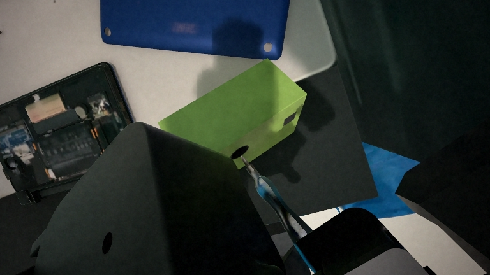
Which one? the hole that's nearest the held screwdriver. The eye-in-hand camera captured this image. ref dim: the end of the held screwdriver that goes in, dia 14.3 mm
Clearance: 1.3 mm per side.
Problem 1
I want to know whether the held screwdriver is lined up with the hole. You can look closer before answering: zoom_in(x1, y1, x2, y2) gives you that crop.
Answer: zoom_in(200, 130, 300, 230)
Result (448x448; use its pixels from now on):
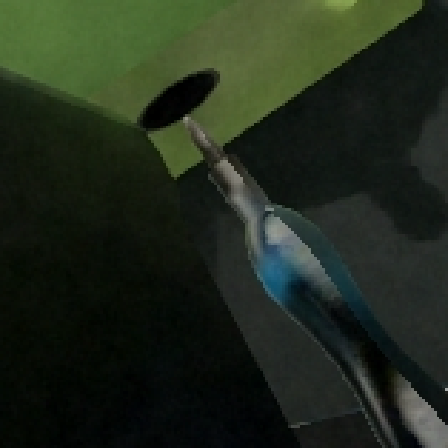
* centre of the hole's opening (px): (178,102)
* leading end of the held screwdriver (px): (185,117)
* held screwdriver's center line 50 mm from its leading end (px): (355,342)
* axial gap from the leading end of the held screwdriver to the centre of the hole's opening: 3 mm
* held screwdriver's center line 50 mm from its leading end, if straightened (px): (347,350)
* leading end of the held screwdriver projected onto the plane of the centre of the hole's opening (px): (177,106)
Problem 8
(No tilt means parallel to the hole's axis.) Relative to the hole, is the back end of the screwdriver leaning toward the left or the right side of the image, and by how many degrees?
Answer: Toward the right side, 2 degrees
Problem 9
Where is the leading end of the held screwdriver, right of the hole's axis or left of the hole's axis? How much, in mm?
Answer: left, 1 mm
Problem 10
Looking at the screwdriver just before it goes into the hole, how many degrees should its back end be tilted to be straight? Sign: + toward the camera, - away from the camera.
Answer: +5°
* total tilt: 6°
